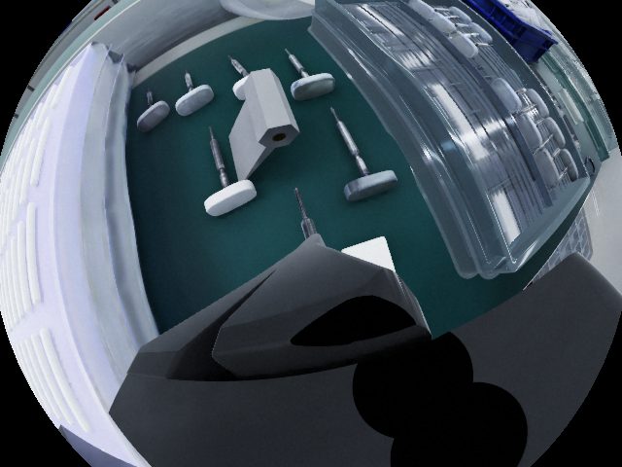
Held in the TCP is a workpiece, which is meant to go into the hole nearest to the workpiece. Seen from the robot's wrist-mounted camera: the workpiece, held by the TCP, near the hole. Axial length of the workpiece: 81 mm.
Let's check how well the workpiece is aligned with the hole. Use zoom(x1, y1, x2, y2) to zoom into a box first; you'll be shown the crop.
zoom(230, 100, 380, 250)
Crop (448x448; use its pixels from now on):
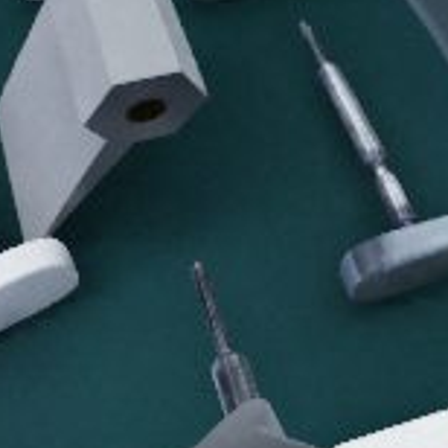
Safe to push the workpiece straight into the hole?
No. Tilt the workpiece's tail end 11.6° to the far side, pivoting on its leading end. Move the workpiece 4 mm to the near side. Then guide it straight in.
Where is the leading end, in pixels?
x=196, y=263
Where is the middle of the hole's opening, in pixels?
x=146, y=111
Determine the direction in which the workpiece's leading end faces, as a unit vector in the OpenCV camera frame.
[-0.29, -0.90, 0.31]
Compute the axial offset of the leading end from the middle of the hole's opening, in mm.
30 mm
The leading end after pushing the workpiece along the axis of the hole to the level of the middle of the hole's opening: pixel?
x=149, y=120
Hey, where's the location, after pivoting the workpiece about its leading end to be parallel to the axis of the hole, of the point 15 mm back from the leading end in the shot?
x=223, y=345
